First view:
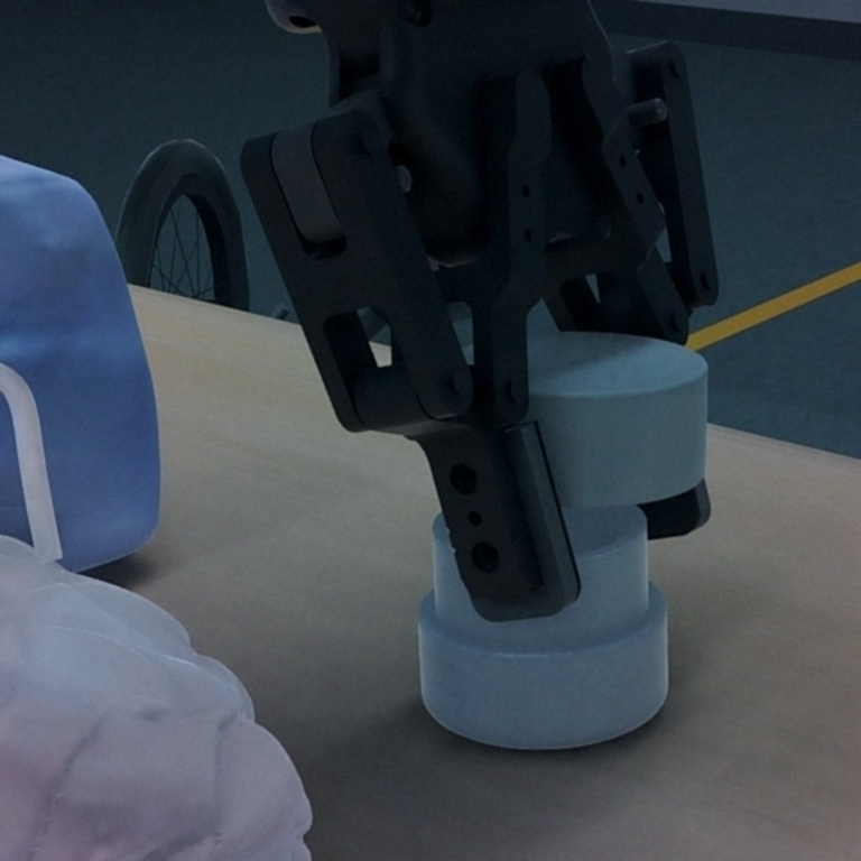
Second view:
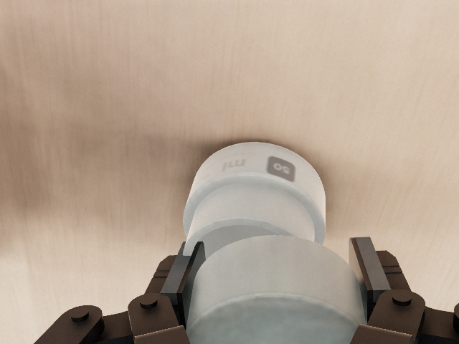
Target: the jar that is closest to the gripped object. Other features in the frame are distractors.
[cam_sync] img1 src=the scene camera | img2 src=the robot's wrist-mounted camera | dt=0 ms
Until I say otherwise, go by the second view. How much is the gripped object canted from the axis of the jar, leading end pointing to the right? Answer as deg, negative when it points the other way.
-4

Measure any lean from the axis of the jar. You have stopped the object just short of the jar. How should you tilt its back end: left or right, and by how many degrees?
Left, 4°

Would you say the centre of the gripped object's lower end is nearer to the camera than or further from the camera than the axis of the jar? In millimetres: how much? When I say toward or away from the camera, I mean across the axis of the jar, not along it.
Further, 1.7 mm

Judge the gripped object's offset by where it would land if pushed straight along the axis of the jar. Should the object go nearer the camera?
Yes

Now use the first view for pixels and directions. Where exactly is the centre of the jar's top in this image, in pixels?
(539, 522)

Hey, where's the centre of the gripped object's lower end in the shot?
(575, 469)

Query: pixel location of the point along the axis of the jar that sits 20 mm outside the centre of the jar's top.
(536, 429)

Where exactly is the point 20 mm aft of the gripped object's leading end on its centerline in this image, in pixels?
(576, 375)

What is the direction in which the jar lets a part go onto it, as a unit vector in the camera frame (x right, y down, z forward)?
[0.05, 0.94, 0.33]

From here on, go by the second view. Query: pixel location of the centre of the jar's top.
(246, 268)

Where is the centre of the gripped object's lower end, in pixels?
(275, 296)

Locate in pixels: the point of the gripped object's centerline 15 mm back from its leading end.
(275, 334)

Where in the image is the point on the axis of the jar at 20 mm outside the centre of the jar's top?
(239, 316)

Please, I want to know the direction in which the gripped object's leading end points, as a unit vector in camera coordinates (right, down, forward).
[0.07, -0.59, 0.81]

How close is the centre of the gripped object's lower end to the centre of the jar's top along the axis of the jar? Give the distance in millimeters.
8.7 mm

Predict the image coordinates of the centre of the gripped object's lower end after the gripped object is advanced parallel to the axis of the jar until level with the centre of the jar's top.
(277, 276)

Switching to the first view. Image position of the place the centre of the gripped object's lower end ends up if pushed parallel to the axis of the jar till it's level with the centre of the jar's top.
(576, 508)

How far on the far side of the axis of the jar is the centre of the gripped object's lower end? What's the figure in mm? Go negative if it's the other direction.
7.1

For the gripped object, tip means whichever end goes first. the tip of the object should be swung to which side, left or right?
right

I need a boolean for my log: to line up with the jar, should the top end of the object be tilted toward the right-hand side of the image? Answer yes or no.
no
